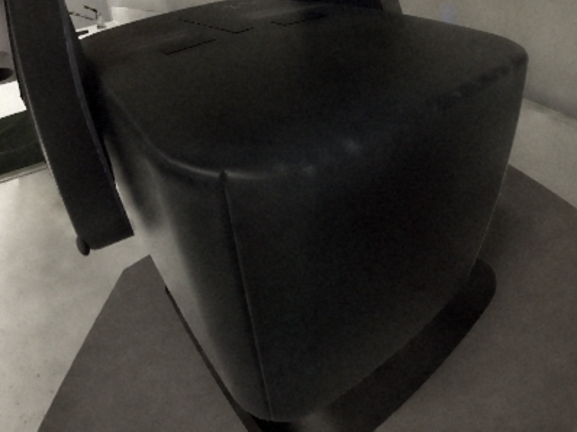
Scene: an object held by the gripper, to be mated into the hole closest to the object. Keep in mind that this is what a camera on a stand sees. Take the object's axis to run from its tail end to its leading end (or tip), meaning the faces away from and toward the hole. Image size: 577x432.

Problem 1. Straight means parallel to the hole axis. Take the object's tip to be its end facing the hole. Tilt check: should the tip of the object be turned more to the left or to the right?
right
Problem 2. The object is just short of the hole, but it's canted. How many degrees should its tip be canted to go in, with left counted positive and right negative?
-13.8°
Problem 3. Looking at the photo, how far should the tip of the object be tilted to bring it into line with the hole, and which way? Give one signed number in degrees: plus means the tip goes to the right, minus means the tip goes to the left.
13.8°
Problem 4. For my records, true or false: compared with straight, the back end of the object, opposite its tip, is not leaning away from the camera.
True
